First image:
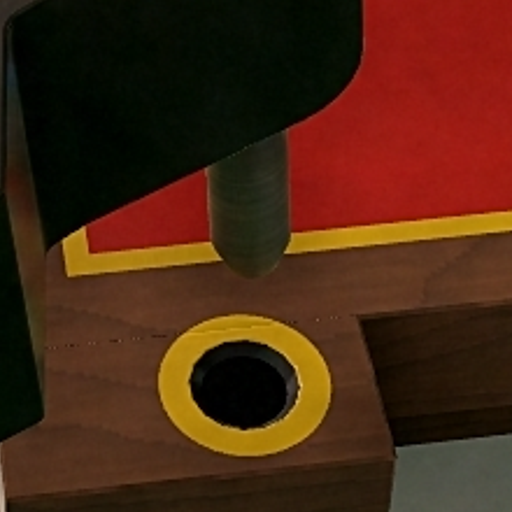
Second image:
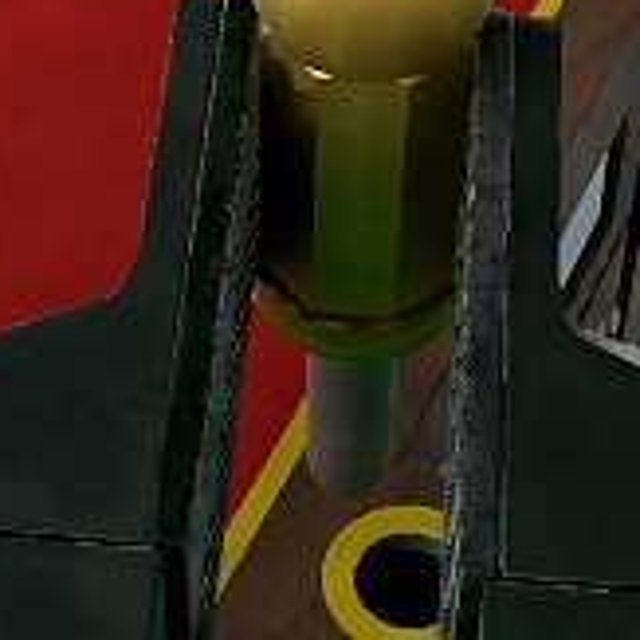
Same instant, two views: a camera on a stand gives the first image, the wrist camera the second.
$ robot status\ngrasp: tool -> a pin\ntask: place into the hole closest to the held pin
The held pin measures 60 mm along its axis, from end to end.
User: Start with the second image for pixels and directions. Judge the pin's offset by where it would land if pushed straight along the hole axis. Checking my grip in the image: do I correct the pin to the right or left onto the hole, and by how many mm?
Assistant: Right, 5 mm
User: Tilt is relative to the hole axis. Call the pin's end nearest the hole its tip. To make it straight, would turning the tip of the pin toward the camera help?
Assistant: Yes
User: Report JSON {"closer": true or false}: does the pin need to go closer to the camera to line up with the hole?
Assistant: {"closer": true}
